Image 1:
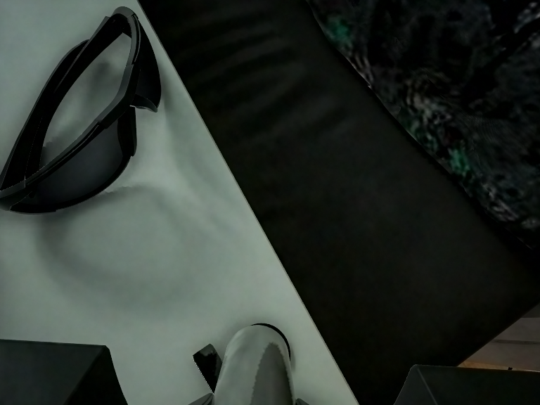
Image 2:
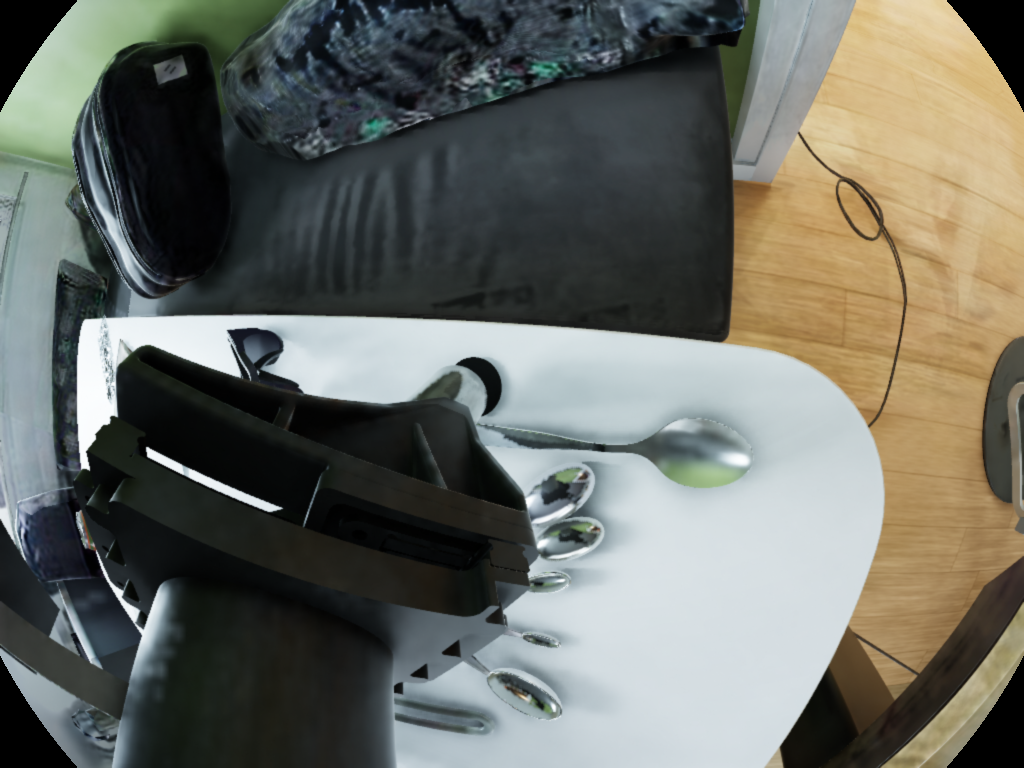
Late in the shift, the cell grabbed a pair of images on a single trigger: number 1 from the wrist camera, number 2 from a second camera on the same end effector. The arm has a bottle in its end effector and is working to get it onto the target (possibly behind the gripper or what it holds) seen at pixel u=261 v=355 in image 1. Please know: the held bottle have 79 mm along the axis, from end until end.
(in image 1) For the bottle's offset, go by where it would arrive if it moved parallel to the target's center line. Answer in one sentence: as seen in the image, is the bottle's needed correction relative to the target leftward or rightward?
Its needed correction is rightward.
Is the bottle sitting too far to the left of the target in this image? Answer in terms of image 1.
Yes
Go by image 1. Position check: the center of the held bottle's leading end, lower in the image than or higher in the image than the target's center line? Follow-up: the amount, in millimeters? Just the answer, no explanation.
0.1 mm higher
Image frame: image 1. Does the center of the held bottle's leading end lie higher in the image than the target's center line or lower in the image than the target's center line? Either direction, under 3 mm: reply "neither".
neither
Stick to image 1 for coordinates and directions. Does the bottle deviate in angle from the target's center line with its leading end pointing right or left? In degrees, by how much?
11° right
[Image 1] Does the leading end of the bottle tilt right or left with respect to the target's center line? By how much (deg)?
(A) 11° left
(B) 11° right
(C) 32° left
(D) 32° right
B
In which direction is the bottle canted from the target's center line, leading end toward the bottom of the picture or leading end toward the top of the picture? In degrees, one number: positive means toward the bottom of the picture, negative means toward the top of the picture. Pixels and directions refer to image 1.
-18
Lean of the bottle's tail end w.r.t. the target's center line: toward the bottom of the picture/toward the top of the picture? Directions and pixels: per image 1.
Down
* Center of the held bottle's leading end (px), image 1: (257, 356)
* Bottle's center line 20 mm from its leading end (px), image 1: (256, 375)
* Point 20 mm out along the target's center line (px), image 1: (269, 358)
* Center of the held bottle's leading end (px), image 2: (456, 395)
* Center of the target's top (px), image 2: (472, 387)
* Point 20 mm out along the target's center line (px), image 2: (455, 387)
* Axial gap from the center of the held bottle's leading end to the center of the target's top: 13.0 mm
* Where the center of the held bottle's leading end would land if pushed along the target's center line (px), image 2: (467, 394)
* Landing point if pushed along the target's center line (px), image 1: (252, 355)
